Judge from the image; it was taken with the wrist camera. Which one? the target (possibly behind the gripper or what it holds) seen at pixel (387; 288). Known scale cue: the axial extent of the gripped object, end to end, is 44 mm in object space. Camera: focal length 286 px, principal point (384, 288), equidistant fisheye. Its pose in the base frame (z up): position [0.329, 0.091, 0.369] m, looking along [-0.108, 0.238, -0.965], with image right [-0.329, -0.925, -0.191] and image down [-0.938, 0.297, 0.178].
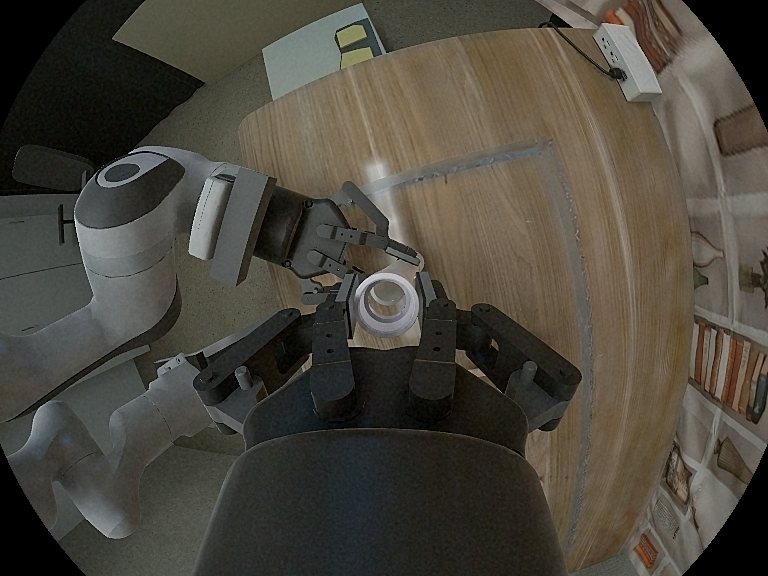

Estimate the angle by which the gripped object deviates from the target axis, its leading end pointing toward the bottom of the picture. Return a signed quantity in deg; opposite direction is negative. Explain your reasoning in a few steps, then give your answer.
Leading end at (388, 295)
30 mm back along its center line: (386, 302)
If it were straight, that would be at (378, 306)
The difference has a component of 4.4 px toward the top of the picture
At about 1.76 px/mm, that's 4.4 / 1.76 = 2.5 mm
Its back end leans asin(2.5 / 30) = 5° that way, so its leading end points toward the bottom of the picture
Answer: +5

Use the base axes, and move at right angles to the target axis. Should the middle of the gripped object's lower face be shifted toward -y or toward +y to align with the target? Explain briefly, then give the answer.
Move to the right ≈ -5.1 mm, along [-0.34, -0.94, 0.00]
Move toward the bottom of the picture ≈ -0.2 mm, along [-0.94, 0.34, 0.00]
y: -5.1 × -0.94 + -0.2 × 0.34 = 4.7 mm
Answer: +y

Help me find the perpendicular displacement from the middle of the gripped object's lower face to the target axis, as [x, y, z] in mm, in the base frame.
[1.9, 4.8, 0.0]

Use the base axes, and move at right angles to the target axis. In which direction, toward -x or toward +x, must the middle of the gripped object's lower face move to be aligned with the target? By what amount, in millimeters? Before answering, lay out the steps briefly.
Move to the right ≈ -5.1 mm, along [-0.34, -0.94, 0.00]
Move toward the bottom of the picture ≈ -0.2 mm, along [-0.94, 0.34, 0.00]
x: -5.1 × -0.34 + -0.2 × -0.94 = 1.9 mm
Answer: 1.9 mm +x

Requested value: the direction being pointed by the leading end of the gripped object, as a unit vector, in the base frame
[-0.03, 0.17, -0.98]

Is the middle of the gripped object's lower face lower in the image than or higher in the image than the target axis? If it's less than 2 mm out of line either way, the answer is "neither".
neither

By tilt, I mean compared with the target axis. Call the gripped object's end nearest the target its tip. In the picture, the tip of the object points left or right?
left

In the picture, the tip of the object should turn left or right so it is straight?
right
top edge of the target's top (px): (387, 270)
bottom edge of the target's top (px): (387, 305)
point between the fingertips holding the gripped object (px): (386, 292)
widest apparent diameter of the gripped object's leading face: 51 px
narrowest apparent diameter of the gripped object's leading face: 51 px
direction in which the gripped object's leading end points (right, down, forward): [0.04, -0.10, 0.99]

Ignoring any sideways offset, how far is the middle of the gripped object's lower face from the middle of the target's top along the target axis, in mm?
Unclear when looking along the axis: probably 22 to 44 mm. A side view would settle it.
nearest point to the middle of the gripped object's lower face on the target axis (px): (380, 294)
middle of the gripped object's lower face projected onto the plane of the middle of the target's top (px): (393, 288)
